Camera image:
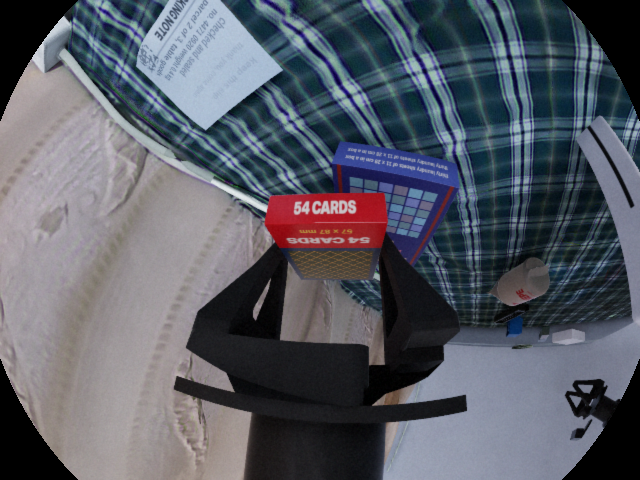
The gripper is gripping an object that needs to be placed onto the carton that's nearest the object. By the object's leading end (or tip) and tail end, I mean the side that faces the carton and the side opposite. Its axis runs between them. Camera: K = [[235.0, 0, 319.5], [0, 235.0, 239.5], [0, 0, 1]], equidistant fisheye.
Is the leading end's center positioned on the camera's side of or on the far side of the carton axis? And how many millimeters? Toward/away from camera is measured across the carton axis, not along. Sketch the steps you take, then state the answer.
Leading end at (332, 234), carton at (383, 232)
Gap along the axis ≈ 12.5 mm
Pushed straight on, it lands at (337, 219)
Its miss has a component of 1.9 px towards the camera
Scale that way ≈ 0.76 px/mm
Offset = 1.9 / 0.76 = 2.5 mm
Answer: camera's side, 2.5 mm

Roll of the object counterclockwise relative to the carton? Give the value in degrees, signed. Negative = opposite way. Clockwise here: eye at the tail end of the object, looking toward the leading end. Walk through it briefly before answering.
Across its leading end, its midline runs from (289, 235) to (377, 234)
Matched to the carton, that would run from (289, 235) to (377, 234)
So it's rolled about 0°
Answer: 0

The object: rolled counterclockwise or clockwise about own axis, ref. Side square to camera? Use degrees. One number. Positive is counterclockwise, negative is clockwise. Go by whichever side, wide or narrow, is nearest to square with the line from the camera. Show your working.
Across its leading end, its midline runs from (289, 235) to (377, 234)
Square to the camera, that would run from (288, 233) to (377, 236)
So it's rolled about 5° counterclockwise
Answer: 5

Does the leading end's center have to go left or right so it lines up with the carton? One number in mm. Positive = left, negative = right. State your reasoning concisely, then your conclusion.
Leading end at (332, 234), carton at (383, 232)
Gap along the axis ≈ 12.5 mm
Pushed straight on, it lands at (337, 219)
Its miss has a component of 47.9 px left
Scale that way ≈ 1.46 px/mm
Offset = 47.9 / 1.46 = 32.8 mm
Answer: -32.8

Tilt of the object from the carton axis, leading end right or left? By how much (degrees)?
left, 14°

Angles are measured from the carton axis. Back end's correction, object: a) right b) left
b

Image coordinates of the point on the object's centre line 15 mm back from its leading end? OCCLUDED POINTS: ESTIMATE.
(332, 255)

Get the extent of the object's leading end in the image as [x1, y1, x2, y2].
[269, 191, 385, 259]

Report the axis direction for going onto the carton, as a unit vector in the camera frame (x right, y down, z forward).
[0.29, -0.86, 0.42]

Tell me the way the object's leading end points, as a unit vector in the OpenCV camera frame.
[0.05, -0.90, 0.44]

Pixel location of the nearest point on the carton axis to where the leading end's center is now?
(380, 248)

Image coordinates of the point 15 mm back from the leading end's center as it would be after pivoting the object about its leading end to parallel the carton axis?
(326, 254)
